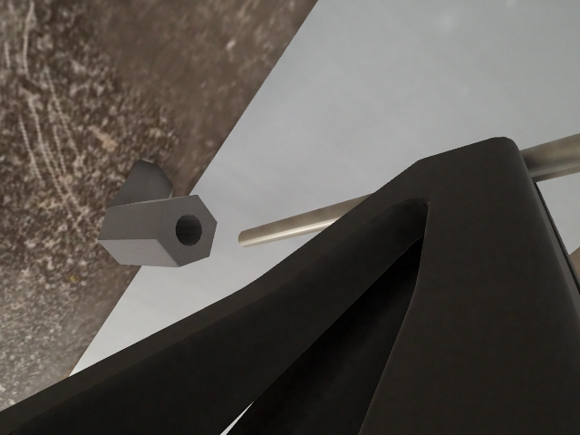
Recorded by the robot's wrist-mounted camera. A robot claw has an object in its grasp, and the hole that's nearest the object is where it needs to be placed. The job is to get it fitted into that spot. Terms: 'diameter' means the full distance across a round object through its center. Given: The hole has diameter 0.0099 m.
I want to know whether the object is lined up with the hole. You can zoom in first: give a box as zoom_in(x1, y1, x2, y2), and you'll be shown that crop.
zoom_in(110, 100, 370, 360)
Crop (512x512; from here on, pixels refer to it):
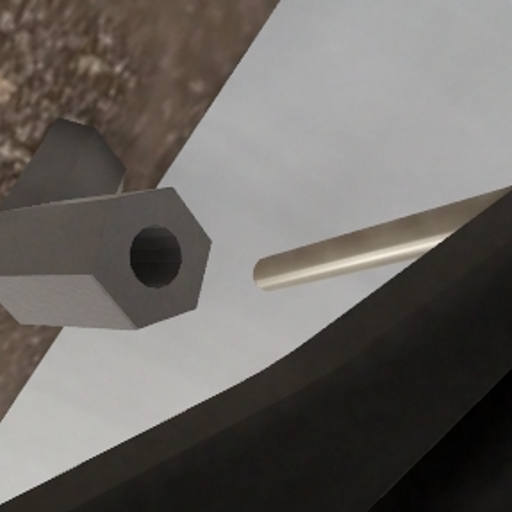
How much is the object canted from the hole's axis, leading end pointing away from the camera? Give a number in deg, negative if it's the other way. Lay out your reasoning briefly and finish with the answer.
If it were straight, the object would be seen about 44° from end-on
It's seen about 34° from end-on
Its rear end leans 44 - 34 = 10° toward the camera, so its leading end points away from the camera
Final answer: 10
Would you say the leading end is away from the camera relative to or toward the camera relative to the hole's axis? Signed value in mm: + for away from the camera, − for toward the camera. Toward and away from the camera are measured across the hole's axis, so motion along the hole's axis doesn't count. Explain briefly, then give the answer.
Leading end at x=264, y=275, hole at x=156, y=256
Gap along the axis ≈ 26.6 mm
Pushed straight in, it lands at x=141, y=277
Its miss has a component of 14.9 px toward the camera
Scale that way ≈ 5.43 px/mm
Offset = 14.9 / 5.43 = 2.7 mm
Final answer: -2.7
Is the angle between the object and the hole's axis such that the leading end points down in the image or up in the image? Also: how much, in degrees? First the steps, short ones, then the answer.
Leading end at x=264, y=275
30 mm back along its center line: x=424, y=233
If it were straight, that would be at x=461, y=273
The difference has a component of 39.9 px up in the image
At about 9.56 px/mm, that's 39.9 / 9.56 = 4.2 mm
Its rear end leans asin(4.2 / 30) = 8° that way, so its leading end points down in the image
Final answer: down, 8°
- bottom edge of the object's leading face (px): x=265, y=293
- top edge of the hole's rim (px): x=155, y=224
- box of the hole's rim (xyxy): [129, 225, 181, 288]
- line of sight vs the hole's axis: 37°
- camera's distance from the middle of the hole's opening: 12.5 cm
